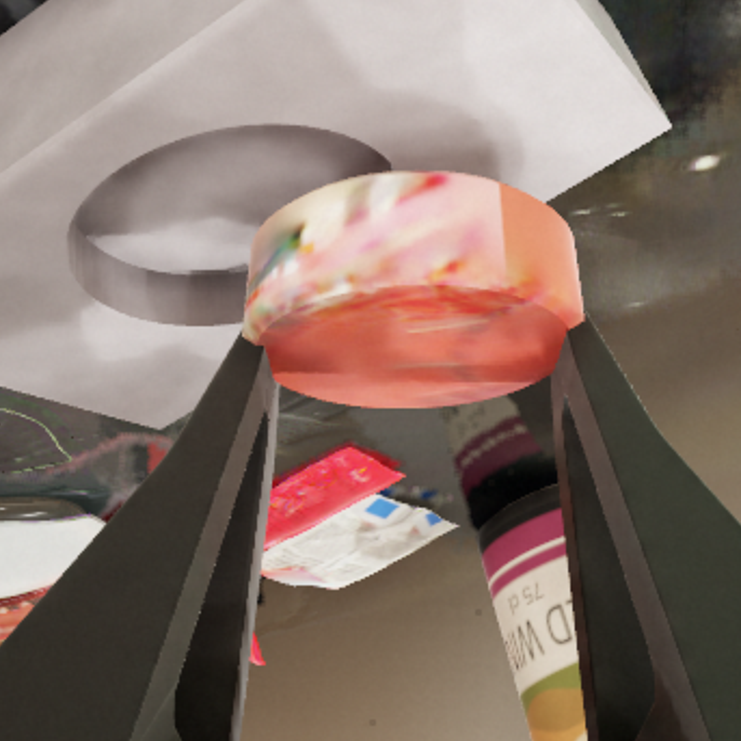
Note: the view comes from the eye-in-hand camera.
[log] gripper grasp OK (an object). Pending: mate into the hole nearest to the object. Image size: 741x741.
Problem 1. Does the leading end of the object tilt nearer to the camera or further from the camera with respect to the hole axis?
nearer
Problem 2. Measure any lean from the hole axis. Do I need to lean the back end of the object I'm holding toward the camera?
Yes.
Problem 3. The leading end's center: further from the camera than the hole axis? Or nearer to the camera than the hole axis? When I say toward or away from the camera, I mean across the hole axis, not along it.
further
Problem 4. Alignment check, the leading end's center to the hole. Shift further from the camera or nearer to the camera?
nearer
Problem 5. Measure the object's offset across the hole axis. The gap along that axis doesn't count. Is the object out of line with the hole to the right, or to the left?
right
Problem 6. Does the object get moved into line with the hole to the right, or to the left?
left
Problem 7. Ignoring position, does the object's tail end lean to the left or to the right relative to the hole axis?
left
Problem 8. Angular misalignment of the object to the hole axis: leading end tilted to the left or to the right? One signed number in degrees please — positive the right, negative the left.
+13
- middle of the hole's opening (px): (245, 236)
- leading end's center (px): (414, 249)
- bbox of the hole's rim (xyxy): [66, 125, 405, 326]
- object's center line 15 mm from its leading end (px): (415, 336)
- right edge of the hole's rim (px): (406, 196)
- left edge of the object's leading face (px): (257, 255)
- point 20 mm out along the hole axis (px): (262, 343)
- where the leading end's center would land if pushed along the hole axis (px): (400, 204)
